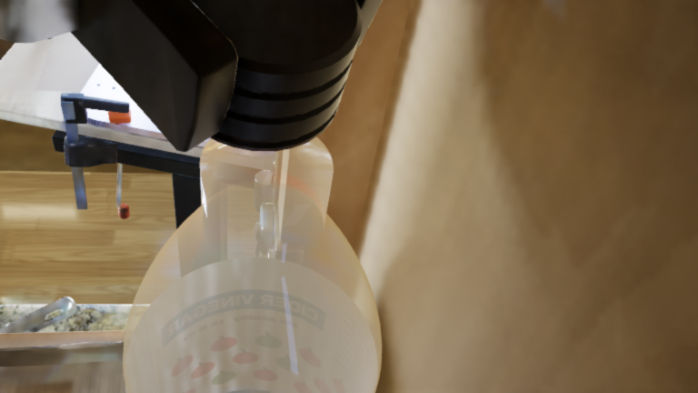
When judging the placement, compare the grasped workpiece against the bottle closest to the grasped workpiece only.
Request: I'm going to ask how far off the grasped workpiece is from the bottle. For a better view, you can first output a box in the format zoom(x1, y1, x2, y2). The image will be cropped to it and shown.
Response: zoom(80, 0, 400, 320)
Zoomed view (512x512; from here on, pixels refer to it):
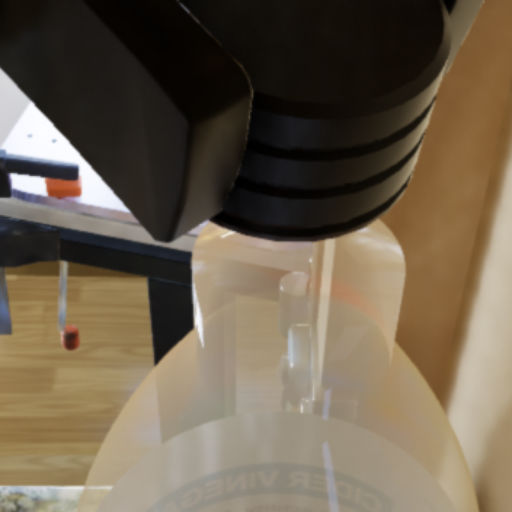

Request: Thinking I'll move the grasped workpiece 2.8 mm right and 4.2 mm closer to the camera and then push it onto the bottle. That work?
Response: No. Tilt the grasped workpiece's rear end 5° left and 7° farther from the camera, pivoting on its leading end. Then make that move, and push it straight on.
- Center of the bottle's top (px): (300, 261)
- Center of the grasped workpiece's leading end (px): (281, 136)
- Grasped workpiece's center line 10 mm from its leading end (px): (292, 68)
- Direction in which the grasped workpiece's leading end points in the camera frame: [-0.22, 0.57, 0.79]
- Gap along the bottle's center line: 15.1 mm
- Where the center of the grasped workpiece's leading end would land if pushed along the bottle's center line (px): (277, 235)
